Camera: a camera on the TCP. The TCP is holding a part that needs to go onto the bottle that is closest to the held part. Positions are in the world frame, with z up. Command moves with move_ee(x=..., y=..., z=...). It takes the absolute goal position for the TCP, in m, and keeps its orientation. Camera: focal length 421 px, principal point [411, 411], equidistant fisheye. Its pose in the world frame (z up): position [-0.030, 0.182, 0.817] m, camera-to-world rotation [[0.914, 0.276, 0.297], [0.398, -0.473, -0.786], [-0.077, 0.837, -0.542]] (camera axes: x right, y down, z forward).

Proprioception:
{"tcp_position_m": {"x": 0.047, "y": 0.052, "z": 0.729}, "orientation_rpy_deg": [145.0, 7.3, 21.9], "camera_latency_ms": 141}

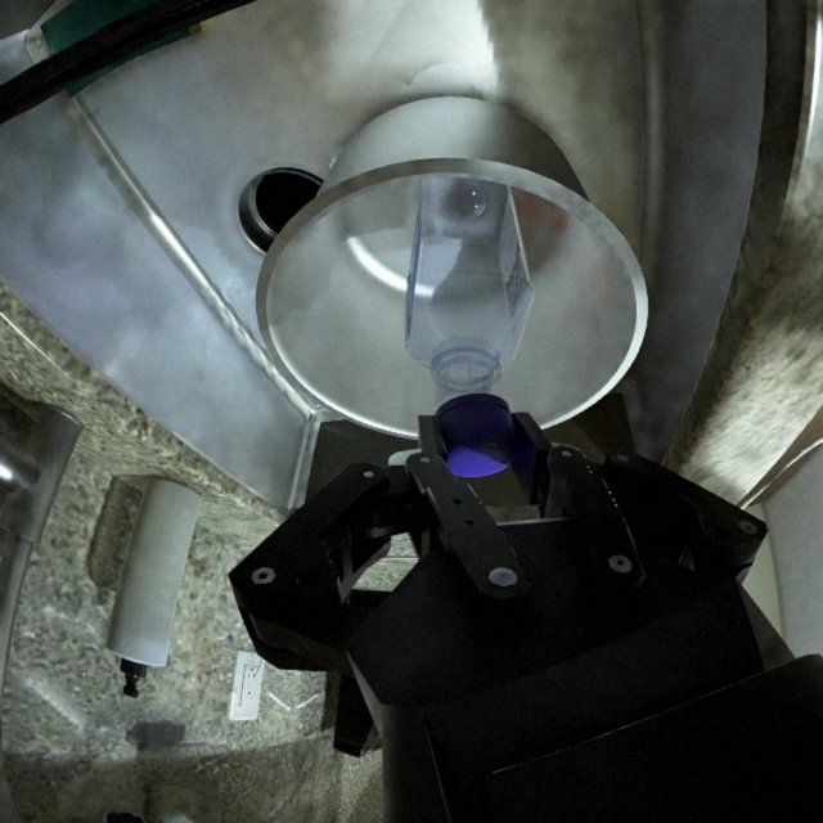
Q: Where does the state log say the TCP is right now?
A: {"x": 0.047, "y": 0.052, "z": 0.729}
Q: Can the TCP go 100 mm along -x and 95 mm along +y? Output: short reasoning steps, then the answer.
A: Now at {"x": 0.047, "y": 0.052, "z": 0.729}
Move by {"x": -0.100, "y": 0.095, "z": 0.000}
x: 0.047 - 0.100 = -0.053
y: 0.052 + 0.095 = 0.147
z: 0.729 + 0.000 = 0.729
Answer: move_ee(x=-0.053, y=0.147, z=0.729)
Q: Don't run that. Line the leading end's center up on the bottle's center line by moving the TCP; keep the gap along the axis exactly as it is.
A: move_ee(x=0.045, y=0.051, z=0.729)
